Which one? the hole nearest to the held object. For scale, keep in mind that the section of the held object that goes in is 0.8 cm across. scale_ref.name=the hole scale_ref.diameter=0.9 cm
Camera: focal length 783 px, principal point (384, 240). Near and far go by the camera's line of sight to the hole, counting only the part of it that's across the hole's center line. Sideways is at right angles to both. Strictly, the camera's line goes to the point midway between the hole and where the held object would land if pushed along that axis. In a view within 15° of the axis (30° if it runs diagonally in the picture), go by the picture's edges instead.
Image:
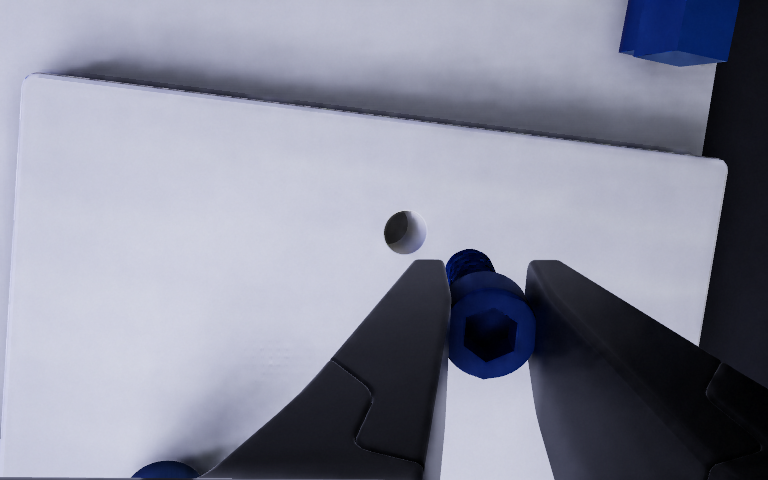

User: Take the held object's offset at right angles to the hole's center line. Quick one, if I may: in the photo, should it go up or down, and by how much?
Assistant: Up, 1.2 mm
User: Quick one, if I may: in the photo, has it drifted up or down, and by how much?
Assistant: Down, 1.2 mm
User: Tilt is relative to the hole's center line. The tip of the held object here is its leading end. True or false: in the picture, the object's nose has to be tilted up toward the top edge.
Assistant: False
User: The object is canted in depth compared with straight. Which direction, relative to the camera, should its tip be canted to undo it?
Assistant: Toward the camera
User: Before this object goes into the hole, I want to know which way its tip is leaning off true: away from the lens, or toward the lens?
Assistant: Away from the lens
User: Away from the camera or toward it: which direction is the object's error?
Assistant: Away from the camera.
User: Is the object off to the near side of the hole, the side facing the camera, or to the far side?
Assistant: far
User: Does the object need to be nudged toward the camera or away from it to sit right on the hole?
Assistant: Toward it
